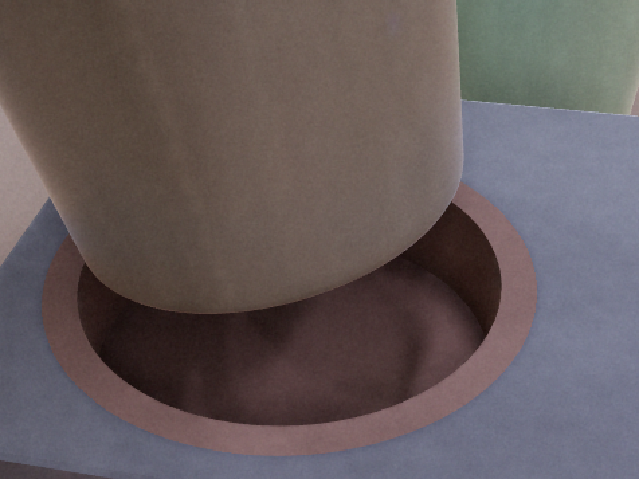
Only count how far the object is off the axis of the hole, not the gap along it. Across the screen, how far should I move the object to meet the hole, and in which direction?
2.5 mm to the right
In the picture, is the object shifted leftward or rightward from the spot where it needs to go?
It's shifted leftward.
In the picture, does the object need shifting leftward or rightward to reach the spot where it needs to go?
It needs shifting rightward.
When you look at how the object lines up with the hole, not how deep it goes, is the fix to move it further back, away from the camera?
No
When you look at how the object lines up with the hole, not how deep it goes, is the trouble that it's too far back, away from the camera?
Yes
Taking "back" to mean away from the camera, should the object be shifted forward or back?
forward
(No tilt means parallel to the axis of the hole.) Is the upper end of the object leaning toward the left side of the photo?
Yes
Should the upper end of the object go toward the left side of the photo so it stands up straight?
No
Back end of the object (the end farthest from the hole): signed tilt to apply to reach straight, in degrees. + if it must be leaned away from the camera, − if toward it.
-3°
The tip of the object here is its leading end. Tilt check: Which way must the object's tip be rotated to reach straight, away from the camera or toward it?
The tip must be rotated 3° away from the camera.
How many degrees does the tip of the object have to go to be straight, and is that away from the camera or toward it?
3°, away from the camera
